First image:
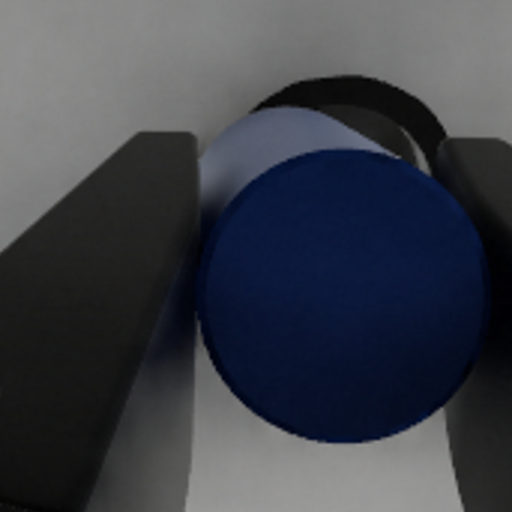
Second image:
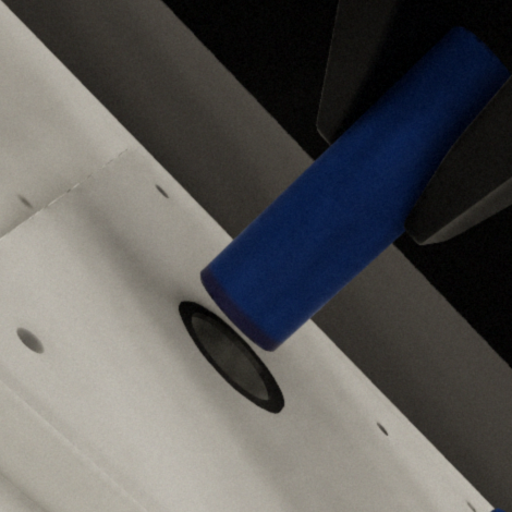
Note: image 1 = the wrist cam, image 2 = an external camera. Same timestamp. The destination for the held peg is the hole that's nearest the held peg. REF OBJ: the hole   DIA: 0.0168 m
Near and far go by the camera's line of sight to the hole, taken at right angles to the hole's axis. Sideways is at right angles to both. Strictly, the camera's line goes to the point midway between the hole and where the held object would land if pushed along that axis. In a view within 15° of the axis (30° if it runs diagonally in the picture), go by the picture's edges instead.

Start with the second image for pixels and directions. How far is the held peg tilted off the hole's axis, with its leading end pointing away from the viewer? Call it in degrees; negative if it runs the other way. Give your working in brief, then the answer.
If it were straight, the held peg would be seen about 76° from end-on
It's seen about 81° from end-on
Its back end leans 81 - 76 = 5° away from the viewer, so its leading end points toward the viewer
So: -5
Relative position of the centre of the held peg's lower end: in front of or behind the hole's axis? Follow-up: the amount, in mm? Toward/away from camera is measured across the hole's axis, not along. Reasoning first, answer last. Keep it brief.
The second image: leading end at (235, 313), hole at (232, 356)
The first image: leading end at (286, 202), hole at (337, 202)
Let g be the gap along the axis, d the offset away from the second image's camera, and s the offset downward in the second image
s ≈ -4.4 mm
In the second image it looks 4.7 mm out along the axis: 0.96 g + 0.28 d = 4.7
In the first image it looks -2.4 mm out along the axis: 0.21 g - 0.94 d + 0.27 s = -2.4
Solving: g = 4.2 mm, d = 2.2 mm
So: behind, 2.2 mm
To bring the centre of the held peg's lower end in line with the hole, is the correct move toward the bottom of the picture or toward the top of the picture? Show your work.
Leading end at (235, 313), hole at (232, 356)
Gap along the axis ≈ 4.2 mm
Pushed straight in, it lands at (216, 332)
Its miss has a component of 29.1 px toward the top of the picture
Scale that way ≈ 6.68 px/mm
Offset = 29.1 / 6.68 = 4.4 mm
So: down
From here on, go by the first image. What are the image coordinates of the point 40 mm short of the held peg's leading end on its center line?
(328, 267)
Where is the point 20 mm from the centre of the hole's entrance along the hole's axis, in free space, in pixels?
(369, 250)
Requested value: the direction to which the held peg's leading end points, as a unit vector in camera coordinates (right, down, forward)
[-0.01, 0.01, 1.00]
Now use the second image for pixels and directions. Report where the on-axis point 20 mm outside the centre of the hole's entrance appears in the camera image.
(331, 265)
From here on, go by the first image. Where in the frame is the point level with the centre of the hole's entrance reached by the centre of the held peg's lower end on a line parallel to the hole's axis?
(281, 193)
